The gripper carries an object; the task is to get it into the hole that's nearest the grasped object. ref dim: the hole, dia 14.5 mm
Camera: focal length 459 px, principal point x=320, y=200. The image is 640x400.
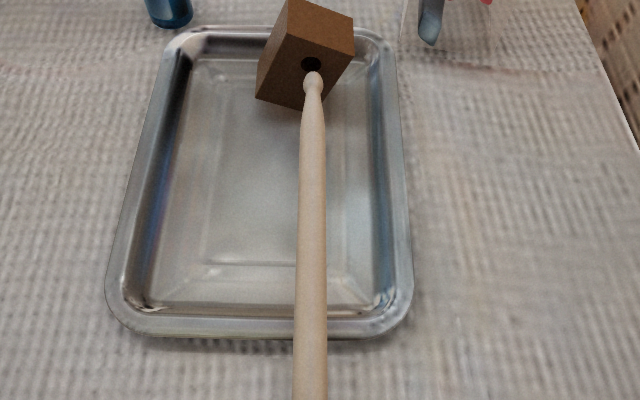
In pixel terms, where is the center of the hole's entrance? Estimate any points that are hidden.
x=310, y=64
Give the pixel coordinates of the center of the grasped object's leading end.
x=313, y=74
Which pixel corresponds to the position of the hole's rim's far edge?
x=310, y=72
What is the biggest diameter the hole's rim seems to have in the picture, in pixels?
21 px
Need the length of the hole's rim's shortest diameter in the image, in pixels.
15 px
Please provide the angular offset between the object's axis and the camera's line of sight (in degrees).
40°
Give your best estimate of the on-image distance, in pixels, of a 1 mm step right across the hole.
1.4
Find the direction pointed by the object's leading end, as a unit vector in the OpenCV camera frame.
[0.00, -0.83, 0.56]
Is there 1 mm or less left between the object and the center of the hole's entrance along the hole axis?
No
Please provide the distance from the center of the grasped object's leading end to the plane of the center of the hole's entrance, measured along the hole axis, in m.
0.0085 m
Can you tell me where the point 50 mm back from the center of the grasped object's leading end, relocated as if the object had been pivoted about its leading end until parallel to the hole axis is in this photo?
x=312, y=133
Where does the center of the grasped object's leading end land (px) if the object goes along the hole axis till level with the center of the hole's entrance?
x=313, y=65
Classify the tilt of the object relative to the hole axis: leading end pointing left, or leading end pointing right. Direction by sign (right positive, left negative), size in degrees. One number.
0
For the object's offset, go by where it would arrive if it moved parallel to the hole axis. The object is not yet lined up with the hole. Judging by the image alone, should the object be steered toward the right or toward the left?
Toward the left
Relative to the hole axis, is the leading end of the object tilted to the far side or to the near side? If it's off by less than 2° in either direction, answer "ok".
Far side
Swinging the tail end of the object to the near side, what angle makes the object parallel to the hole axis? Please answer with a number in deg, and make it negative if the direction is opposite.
-6
